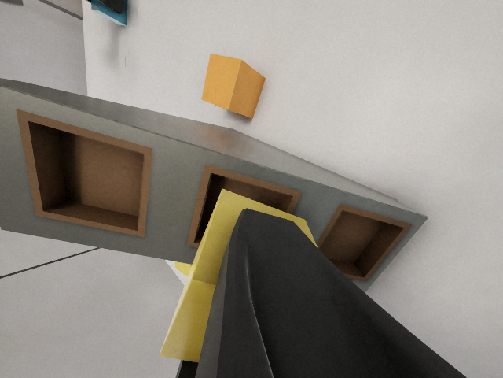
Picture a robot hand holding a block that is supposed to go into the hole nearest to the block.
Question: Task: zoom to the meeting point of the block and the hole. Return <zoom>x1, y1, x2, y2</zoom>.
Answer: <zoom>130, 100, 360, 330</zoom>
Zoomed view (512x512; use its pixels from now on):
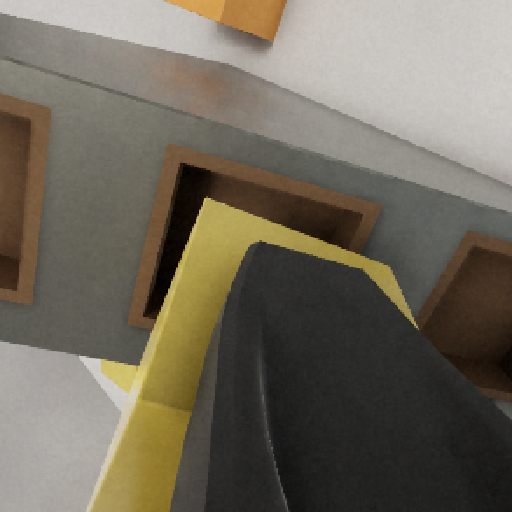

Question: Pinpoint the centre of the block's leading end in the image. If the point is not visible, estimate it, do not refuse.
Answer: (263, 303)

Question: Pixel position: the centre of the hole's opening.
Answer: (248, 267)

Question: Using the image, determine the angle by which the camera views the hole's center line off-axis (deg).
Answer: 34

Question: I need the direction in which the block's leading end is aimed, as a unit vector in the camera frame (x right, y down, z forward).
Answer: [0.00, -0.46, 0.89]

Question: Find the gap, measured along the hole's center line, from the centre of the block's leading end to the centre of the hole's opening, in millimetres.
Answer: 13

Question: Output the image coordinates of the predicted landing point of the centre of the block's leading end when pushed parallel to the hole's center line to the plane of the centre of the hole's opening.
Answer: (261, 269)

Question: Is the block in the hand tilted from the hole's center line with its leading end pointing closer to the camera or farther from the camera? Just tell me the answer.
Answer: Closer

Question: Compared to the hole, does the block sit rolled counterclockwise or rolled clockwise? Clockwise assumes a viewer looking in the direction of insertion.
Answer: Clockwise

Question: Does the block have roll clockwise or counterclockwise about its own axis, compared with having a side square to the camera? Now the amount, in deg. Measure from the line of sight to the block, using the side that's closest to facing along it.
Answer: 22° clockwise

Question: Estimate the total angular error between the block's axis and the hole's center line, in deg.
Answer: 6
